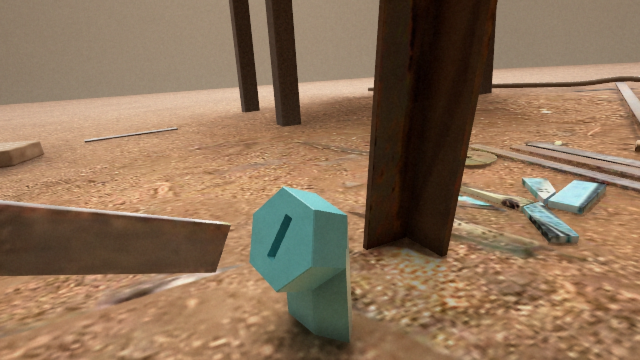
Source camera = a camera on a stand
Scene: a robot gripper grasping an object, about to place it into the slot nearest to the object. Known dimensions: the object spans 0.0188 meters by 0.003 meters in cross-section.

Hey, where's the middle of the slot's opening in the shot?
[279, 237]
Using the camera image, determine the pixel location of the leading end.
[221, 247]
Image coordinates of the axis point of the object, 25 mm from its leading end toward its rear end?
[153, 244]
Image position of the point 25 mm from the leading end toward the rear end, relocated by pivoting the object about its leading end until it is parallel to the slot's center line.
[154, 243]
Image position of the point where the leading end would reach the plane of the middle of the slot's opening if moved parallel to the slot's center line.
[277, 250]
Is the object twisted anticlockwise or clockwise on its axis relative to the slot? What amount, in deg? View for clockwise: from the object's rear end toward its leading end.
7 degrees anticlockwise
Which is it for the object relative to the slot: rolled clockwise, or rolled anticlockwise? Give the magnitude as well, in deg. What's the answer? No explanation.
7 degrees anticlockwise
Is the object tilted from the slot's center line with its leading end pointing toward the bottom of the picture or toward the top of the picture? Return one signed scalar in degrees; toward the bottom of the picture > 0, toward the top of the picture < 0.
-1
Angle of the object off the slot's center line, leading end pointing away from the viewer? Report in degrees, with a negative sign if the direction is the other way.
0
